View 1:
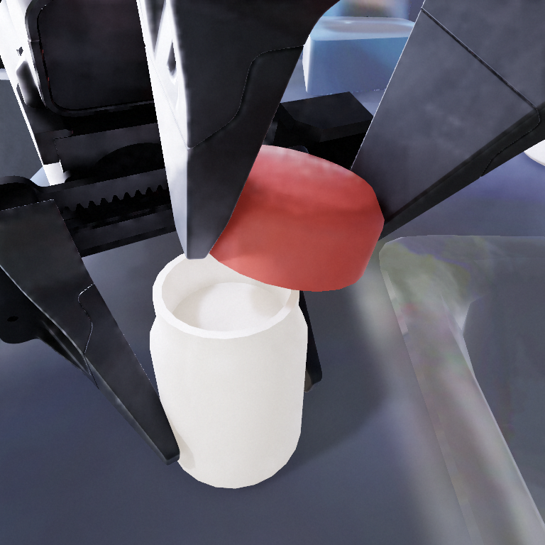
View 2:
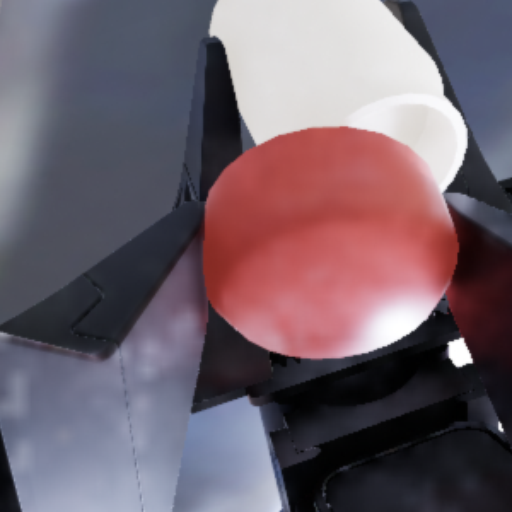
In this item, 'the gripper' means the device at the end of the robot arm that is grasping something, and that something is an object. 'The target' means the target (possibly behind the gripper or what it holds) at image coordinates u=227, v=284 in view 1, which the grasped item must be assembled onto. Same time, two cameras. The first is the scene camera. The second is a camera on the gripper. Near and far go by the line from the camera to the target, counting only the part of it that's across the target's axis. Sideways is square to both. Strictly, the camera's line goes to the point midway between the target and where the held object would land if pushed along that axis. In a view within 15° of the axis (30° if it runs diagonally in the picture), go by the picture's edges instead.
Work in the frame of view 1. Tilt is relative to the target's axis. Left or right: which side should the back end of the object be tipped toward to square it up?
Left
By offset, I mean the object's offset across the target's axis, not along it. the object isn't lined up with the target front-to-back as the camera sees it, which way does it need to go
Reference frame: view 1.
forward, toward the camera
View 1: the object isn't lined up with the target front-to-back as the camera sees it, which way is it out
back, away from the camera
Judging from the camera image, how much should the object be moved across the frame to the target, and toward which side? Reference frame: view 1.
13 mm toward the left
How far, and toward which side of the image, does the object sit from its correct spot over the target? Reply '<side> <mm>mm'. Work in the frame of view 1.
right 13mm
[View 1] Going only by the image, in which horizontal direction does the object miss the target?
Rightward
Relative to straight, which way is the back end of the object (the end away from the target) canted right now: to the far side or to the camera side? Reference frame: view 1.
Far side
